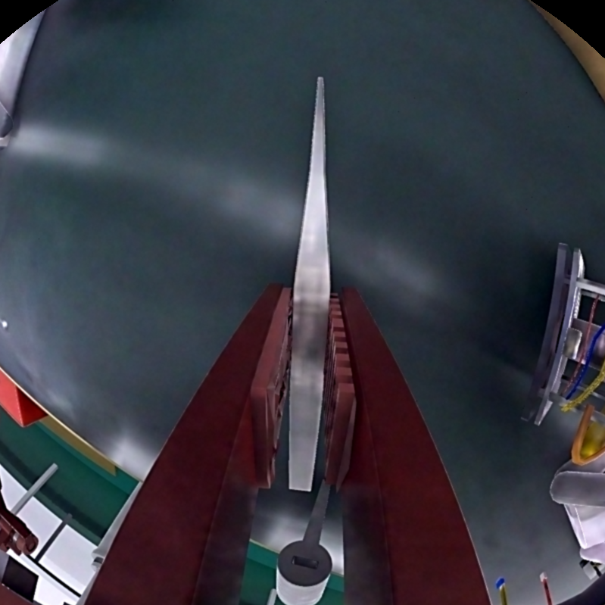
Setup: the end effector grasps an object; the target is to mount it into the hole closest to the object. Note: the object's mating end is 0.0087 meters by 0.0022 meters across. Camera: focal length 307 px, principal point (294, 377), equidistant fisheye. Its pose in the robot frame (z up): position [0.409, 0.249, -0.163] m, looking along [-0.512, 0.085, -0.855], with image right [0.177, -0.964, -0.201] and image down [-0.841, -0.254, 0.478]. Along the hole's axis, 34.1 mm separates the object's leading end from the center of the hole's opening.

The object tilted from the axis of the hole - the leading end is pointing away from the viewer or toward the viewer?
away

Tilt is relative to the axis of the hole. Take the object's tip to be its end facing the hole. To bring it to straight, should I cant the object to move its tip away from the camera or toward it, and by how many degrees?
Tip toward the camera, 4°

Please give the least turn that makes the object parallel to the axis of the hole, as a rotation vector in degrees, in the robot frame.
[-1, 4, 0]

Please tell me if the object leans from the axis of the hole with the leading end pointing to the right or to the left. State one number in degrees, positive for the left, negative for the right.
-1

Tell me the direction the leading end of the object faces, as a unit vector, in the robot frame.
[-0.99, -0.13, -0.08]

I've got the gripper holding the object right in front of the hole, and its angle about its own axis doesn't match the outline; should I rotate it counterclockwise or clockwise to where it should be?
Rotate it 8° clockwise.

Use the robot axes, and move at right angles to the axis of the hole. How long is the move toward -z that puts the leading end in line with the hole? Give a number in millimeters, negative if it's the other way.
-14.3

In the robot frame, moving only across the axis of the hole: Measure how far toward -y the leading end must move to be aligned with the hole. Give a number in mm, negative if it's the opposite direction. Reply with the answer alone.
+7.1

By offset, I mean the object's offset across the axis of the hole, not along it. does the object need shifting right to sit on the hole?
yes

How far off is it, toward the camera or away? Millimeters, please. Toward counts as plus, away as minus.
-14.7 mm

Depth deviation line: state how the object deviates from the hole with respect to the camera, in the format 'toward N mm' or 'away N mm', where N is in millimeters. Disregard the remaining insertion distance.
away 14.7 mm

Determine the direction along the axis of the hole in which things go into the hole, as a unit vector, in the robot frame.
[-0.99, -0.13, 0.00]
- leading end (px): (300, 488)
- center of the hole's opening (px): (304, 562)
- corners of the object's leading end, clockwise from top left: (289, 484), (311, 487), (310, 491), (288, 488)
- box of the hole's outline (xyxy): [292, 556, 317, 568]
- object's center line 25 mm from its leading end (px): (303, 443)
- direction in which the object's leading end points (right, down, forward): [-0.03, 0.83, 0.56]
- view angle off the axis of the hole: 26 deg
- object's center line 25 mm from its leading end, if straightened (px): (305, 439)
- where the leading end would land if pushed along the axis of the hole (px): (295, 533)
